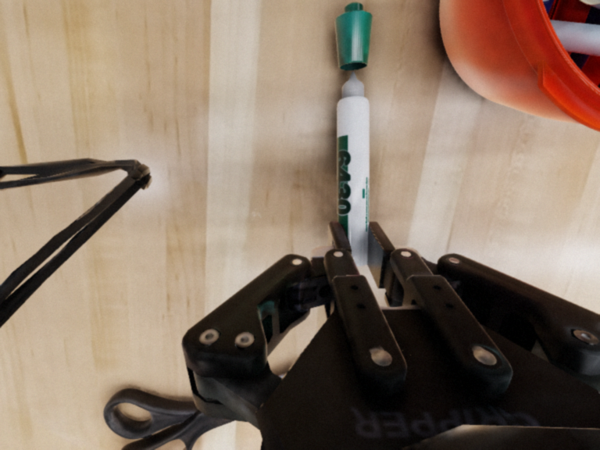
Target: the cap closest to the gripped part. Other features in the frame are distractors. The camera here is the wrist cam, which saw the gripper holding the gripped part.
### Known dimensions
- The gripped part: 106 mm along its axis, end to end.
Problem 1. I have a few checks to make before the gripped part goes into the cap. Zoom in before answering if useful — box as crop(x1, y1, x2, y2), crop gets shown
crop(300, 50, 410, 160)
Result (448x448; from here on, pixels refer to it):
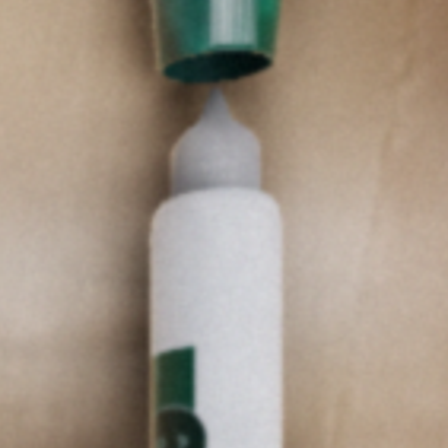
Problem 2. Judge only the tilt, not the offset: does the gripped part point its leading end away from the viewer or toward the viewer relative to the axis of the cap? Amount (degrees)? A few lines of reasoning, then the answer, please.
If it were straight, the gripped part would be seen about 76° from end-on
It's seen about 68° from end-on
Its back end leans 76 - 68 = 8° toward the viewer, so its leading end points away from the viewer
So: 8° away
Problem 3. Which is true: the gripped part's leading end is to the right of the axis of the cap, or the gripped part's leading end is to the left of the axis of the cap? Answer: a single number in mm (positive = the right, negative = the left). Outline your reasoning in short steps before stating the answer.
Leading end at (215, 90), cap at (216, 67)
Gap along the axis ≈ 2.3 mm
Pushed straight in, it lands at (215, 71)
Its miss has a component of 0.7 px to the left
Scale that way ≈ 7.74 px/mm
Offset = 0.7 / 7.74 = 0.1 mm
So: -0.1
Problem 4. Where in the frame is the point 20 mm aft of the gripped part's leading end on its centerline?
(215, 245)
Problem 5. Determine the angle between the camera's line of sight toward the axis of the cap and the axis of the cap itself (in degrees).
76
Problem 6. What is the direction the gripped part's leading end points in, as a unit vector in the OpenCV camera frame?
[-0.02, -0.99, -0.11]
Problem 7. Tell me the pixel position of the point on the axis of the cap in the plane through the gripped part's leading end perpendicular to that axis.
(216, 86)
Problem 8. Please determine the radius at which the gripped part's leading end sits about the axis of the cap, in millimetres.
1.8
